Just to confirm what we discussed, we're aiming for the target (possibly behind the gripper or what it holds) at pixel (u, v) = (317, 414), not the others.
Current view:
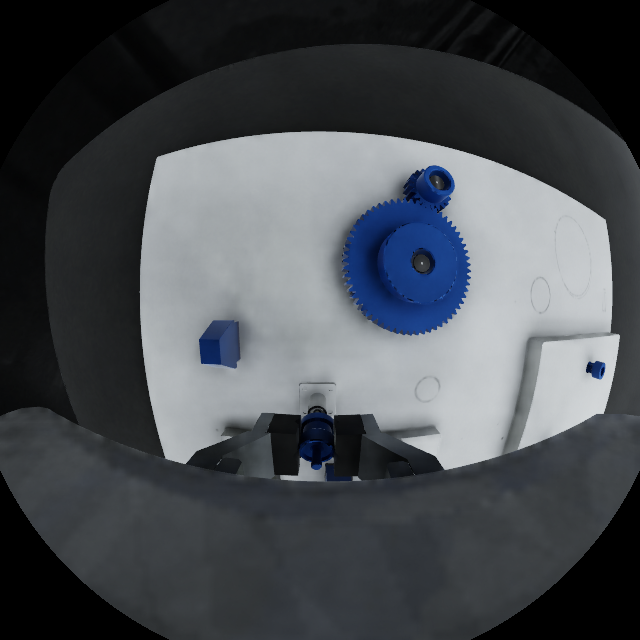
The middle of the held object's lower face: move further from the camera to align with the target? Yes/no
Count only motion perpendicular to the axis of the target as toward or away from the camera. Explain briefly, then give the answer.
Leading end at [317, 425], target at [317, 414]
Gap along the axis ≈ 5.9 mm
Pushed straight on, it lands at [317, 418]
Its miss has a component of 3.4 px further from the camera
Scale that way ≈ 2.02 px/mm
Offset = 3.4 / 2.02 = 1.7 mm
So: no

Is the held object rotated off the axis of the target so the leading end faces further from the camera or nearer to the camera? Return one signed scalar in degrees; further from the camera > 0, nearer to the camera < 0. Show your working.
Leading end at [317, 425]
20 mm back along its center line: [316, 462]
If it were straight, that would be at [316, 453]
The difference has a component of 9.6 px further from the camera
At about 2.23 px/mm, that's 9.6 / 2.23 = 4.3 mm
Its back end leans asin(4.3 / 20) = 12° that way, so its leading end points nearer to the camera
So: -12

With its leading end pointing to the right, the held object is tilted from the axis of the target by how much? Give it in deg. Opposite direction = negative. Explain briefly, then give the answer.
Leading end at [317, 425]
20 mm back along its center line: [316, 462]
If it were straight, that would be at [316, 453]
The difference has a component of 0.2 px to the left
At about 2.97 px/mm, that's 0.2 / 2.97 = 0.1 mm
Its back end leans asin(0.1 / 20) = 0° that way
So: 0
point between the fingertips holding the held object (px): [317, 429]
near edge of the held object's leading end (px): [318, 411]
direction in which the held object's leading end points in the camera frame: [0.01, -0.30, 0.95]
